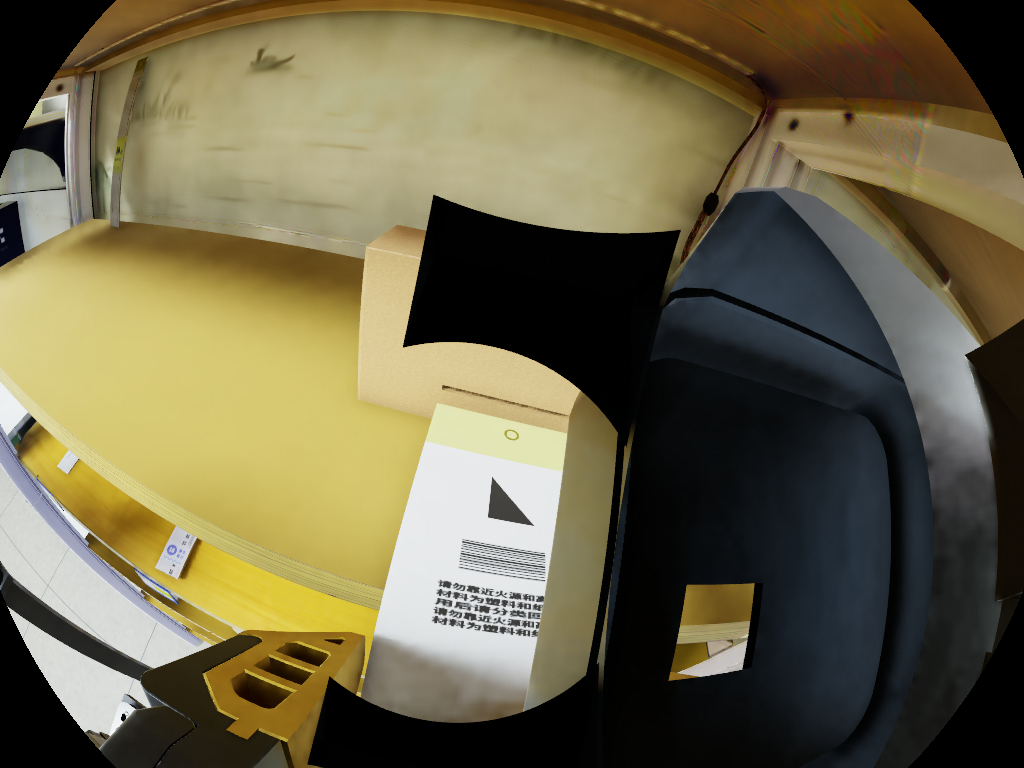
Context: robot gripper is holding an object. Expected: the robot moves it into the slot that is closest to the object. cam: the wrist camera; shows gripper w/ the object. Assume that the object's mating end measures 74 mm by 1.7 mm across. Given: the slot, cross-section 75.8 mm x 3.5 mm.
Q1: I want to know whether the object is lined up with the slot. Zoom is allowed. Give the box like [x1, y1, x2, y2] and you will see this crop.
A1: [270, 188, 850, 768]
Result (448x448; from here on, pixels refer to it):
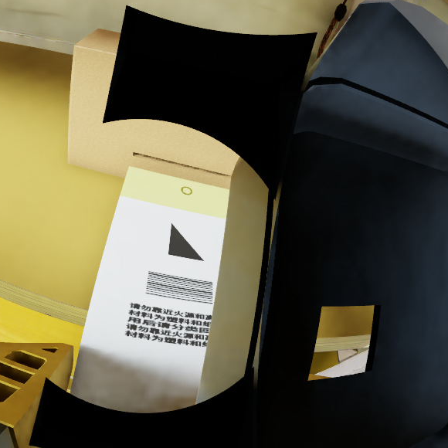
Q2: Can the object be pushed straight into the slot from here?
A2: No. Shift the object 0.26 cm away from the camera. Then guide it straight in.
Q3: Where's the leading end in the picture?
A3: [187, 180]
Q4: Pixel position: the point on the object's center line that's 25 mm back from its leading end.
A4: [185, 210]
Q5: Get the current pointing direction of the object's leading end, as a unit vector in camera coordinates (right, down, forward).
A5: [0.05, -0.60, 0.80]
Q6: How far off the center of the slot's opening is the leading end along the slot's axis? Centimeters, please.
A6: 1.60 cm
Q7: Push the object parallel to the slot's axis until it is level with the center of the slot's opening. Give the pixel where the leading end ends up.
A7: [188, 164]
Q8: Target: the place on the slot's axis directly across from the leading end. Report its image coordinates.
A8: [186, 183]
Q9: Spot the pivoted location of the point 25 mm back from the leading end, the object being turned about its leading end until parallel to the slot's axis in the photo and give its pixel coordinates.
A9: [184, 209]
